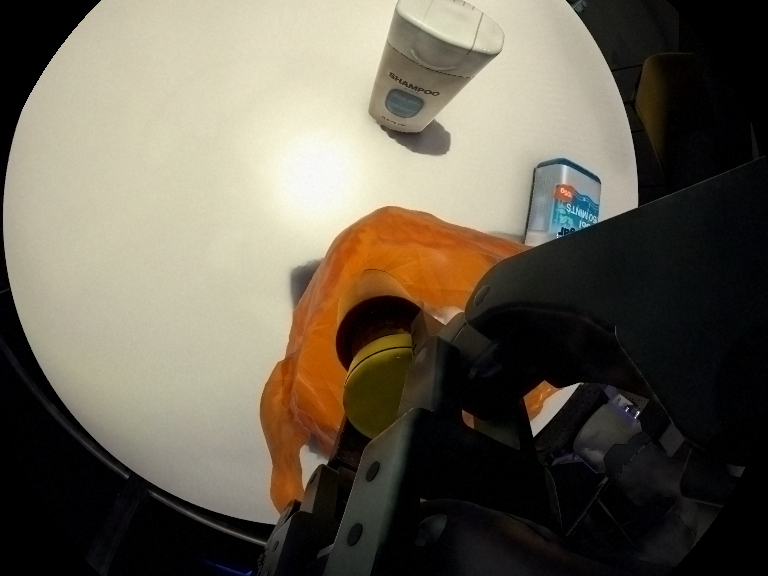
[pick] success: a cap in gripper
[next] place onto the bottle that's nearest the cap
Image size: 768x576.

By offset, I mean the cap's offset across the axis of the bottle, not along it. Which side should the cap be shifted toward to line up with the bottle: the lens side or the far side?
the far side
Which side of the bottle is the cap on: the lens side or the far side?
the lens side
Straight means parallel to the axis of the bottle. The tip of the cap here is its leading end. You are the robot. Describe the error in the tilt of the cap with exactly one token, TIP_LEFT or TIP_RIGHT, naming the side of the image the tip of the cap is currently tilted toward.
TIP_RIGHT
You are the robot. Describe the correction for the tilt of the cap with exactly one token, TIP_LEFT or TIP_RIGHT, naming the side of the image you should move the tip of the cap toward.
TIP_LEFT
